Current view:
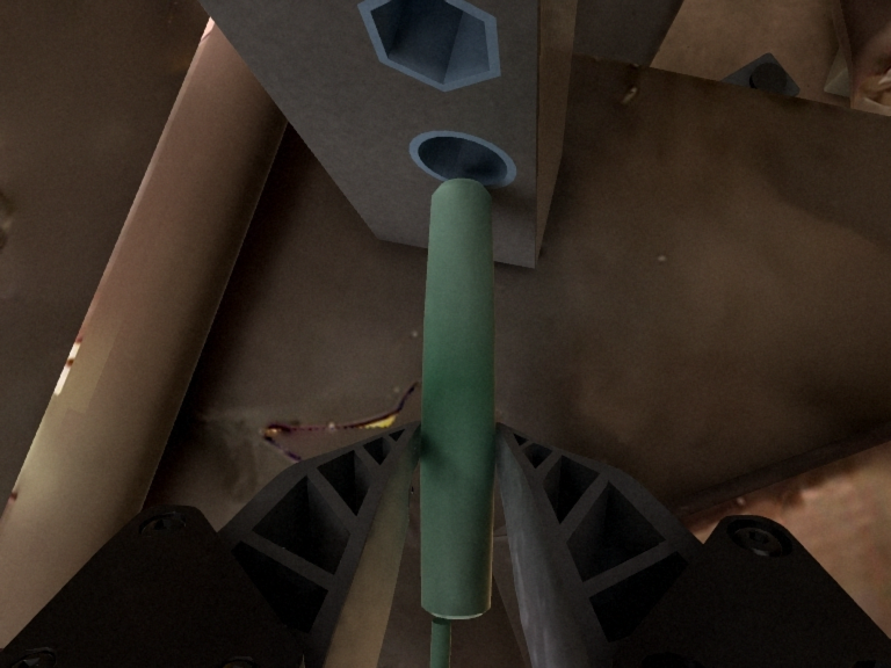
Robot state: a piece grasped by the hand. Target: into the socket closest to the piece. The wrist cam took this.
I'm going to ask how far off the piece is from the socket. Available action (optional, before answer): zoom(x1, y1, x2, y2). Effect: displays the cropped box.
zoom(340, 70, 650, 380)
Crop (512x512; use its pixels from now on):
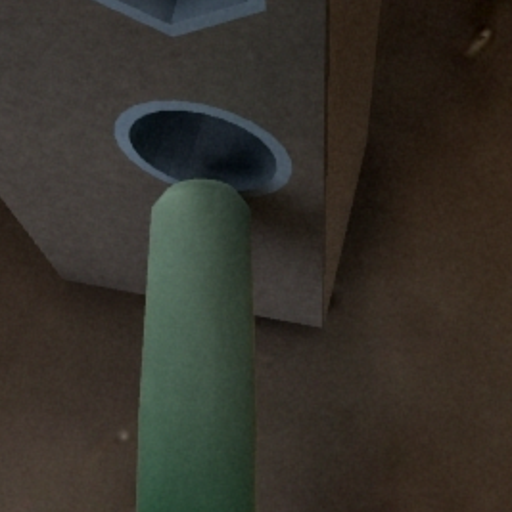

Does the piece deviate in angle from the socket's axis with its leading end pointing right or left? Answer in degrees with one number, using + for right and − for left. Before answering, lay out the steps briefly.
Leading end at [201, 189]
30 mm back along its center line: [197, 394]
If it were straight, that would be at [148, 389]
The difference has a component of 48.1 px right
At about 7.34 px/mm, that's 48.1 / 7.34 = 6.6 mm
Its tail end leans asin(6.6 / 30) = 13° that way, so its leading end points left
Answer: -13

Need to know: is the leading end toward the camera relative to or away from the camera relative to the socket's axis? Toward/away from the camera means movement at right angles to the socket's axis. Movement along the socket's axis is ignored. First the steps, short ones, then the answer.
Leading end at [201, 189], socket at [202, 153]
Gap along the axis ≈ 0.9 mm
Pushed straight in, it lands at [202, 184]
Its miss has a component of 29.1 px away from the camera
Scale that way ≈ 3.32 px/mm
Offset = 29.1 / 3.32 = 8.8 mm
Answer: away

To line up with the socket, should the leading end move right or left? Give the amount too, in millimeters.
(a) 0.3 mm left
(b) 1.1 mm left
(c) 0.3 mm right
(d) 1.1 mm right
b

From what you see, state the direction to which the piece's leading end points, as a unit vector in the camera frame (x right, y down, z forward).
[0.02, -0.98, 0.18]

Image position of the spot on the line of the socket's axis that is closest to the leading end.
[200, 159]

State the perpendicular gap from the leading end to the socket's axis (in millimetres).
8.8
